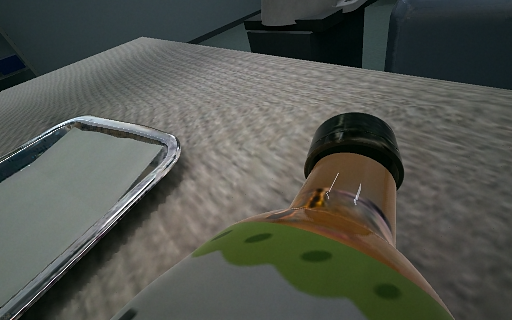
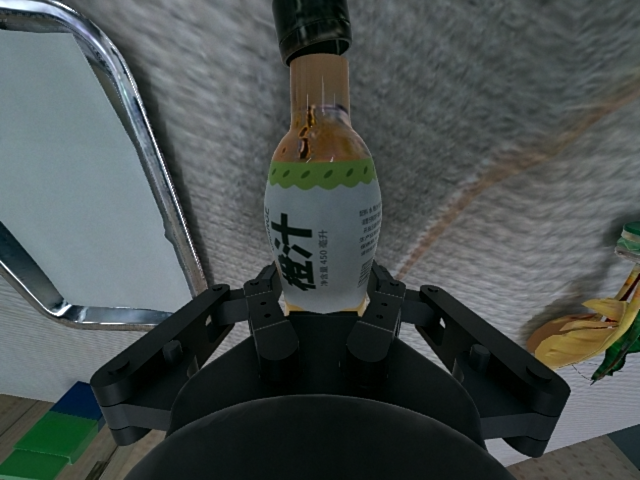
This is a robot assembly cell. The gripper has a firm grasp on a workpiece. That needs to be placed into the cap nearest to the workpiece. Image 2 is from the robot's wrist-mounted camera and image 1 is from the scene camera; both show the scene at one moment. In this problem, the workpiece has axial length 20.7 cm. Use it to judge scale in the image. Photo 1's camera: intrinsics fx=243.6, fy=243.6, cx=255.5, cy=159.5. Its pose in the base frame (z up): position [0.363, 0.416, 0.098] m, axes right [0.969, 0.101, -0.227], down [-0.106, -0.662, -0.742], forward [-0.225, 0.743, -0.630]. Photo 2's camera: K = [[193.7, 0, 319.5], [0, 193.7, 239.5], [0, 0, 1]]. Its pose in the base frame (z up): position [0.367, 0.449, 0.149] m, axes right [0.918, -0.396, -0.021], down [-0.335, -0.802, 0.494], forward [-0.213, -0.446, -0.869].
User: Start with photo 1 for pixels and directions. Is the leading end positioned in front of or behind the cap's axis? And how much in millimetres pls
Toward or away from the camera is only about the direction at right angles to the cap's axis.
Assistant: In front, 0.2 mm

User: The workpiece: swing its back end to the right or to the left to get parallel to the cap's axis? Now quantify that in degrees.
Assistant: Right, 10.1 degrees

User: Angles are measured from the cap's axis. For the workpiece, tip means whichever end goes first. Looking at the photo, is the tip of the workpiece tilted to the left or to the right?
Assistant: To the right.
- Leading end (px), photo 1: [350, 183]
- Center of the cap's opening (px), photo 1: [350, 177]
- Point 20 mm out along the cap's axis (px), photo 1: [348, 227]
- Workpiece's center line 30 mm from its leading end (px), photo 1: [325, 266]
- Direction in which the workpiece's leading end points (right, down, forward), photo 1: [0.46, -0.63, 0.63]
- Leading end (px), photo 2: [319, 64]
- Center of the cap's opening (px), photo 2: [317, 55]
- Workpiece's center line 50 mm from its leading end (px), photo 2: [322, 179]
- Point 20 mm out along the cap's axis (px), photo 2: [325, 108]
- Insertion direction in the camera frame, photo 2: [-0.21, -0.85, -0.48]
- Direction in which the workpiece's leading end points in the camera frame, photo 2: [-0.03, -0.89, -0.46]
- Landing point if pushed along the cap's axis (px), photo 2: [317, 55]
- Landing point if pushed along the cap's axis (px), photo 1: [351, 176]
